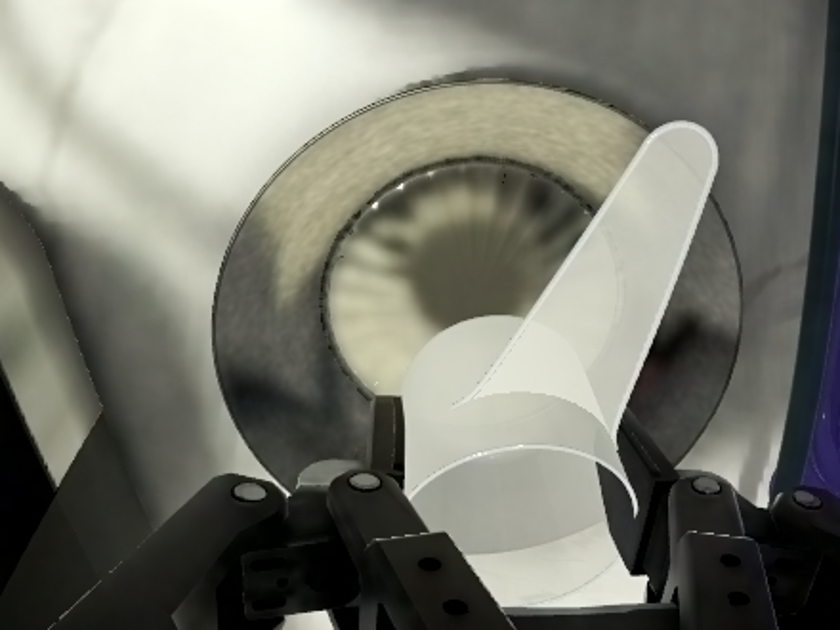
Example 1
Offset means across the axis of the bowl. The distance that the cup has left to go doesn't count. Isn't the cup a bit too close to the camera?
No
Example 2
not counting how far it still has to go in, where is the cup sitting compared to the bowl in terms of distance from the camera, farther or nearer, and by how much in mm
farther, 6 mm
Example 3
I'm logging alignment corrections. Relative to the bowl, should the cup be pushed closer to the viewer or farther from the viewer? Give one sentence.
It should be pushed closer to the viewer.
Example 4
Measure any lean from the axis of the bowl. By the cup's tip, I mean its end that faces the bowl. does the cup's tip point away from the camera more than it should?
no
